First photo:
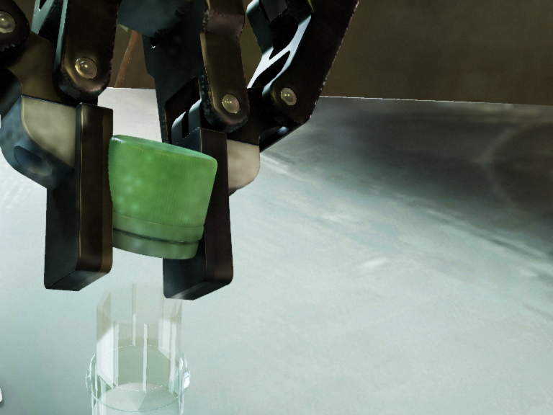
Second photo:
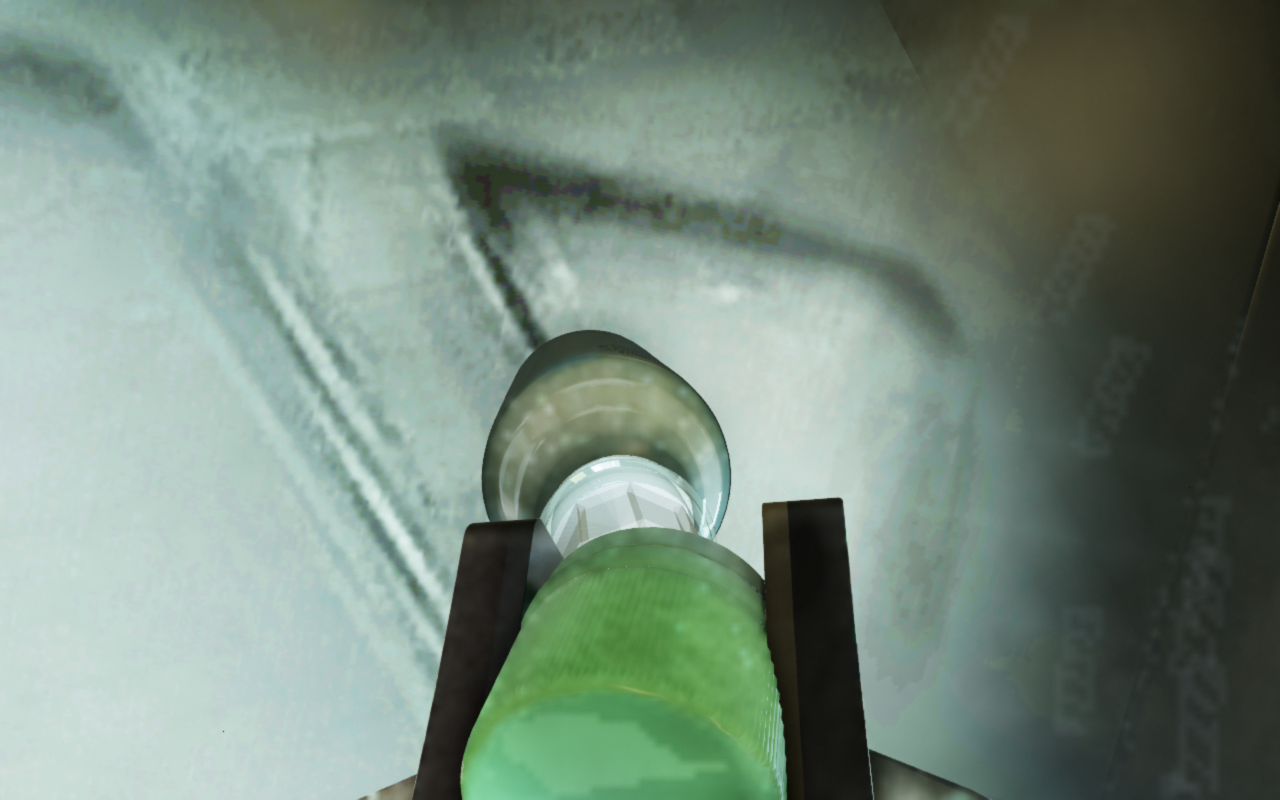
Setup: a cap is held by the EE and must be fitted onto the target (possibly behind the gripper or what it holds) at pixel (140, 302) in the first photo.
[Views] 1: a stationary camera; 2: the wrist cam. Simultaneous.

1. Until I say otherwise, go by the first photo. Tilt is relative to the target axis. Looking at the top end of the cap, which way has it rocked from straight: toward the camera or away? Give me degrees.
Away from the camera, 16°
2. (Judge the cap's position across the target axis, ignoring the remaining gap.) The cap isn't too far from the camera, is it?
No, it isn't.
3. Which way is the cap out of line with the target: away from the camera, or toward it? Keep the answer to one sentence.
It is out of line toward the camera.
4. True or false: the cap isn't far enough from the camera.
True
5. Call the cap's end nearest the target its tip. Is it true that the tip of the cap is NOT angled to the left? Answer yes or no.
no
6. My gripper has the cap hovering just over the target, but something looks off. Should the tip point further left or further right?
Further right.
